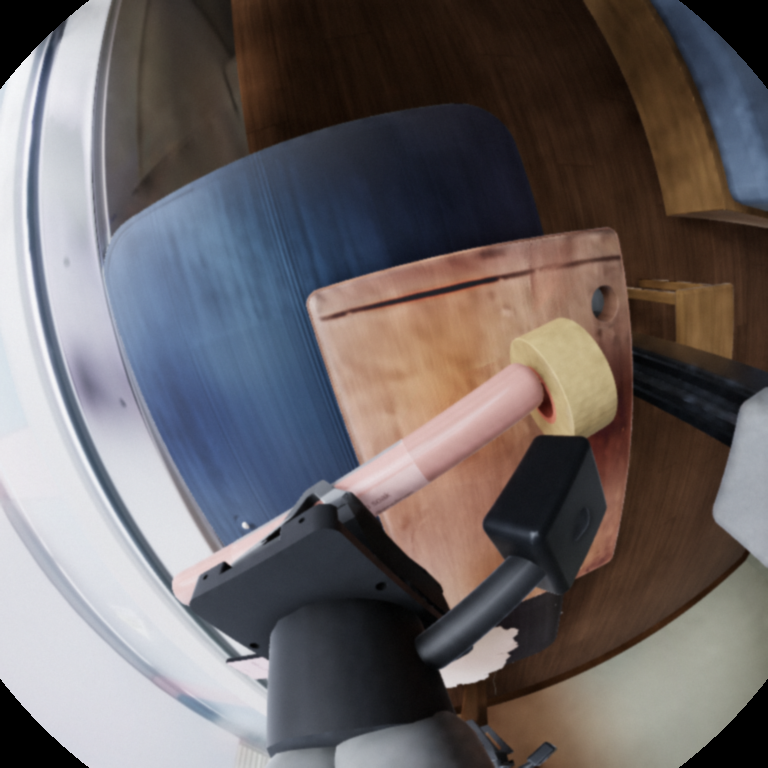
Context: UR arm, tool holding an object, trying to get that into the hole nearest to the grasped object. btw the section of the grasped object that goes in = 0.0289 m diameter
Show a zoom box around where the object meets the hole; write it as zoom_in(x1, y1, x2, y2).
zoom_in(390, 290, 620, 520)
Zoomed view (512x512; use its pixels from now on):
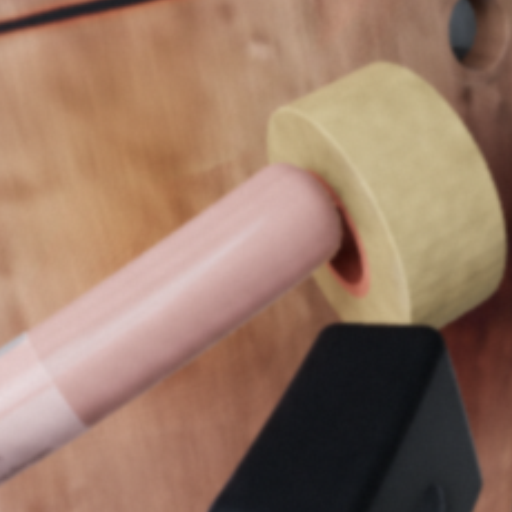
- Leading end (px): (322, 195)
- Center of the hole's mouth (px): (332, 234)
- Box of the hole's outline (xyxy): [303, 181, 362, 285]
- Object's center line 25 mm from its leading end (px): (246, 250)
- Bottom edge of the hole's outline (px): (356, 285)
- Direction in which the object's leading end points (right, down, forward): [0.82, -0.56, -0.06]
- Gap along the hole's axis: 2 mm
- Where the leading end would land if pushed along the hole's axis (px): (329, 191)
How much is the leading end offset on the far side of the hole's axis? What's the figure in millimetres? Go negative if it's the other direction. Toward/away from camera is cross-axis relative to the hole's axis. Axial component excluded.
-13
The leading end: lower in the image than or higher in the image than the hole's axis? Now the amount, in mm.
10 mm higher
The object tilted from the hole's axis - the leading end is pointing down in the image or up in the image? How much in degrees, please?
9° up
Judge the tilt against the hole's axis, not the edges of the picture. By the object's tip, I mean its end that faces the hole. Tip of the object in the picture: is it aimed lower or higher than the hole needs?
higher
